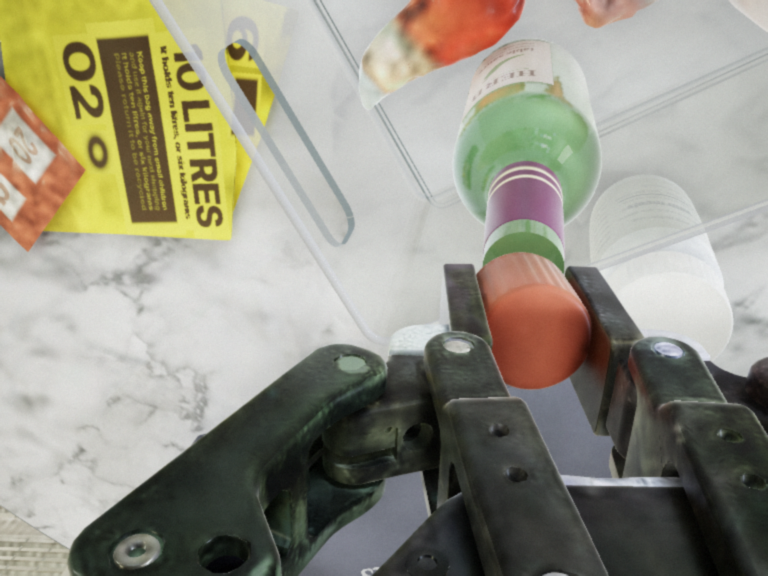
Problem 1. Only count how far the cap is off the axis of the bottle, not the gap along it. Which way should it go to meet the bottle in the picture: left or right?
Right

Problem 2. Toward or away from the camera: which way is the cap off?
Toward the camera

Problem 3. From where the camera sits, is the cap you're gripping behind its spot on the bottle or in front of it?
In front

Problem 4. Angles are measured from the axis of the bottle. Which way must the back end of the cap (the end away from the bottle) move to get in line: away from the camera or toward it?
Away from the camera

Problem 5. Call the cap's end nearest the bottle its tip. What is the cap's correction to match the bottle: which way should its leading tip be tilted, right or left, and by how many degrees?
Right, 10 degrees

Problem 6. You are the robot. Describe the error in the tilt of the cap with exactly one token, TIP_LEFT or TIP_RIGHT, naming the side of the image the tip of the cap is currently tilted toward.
TIP_LEFT
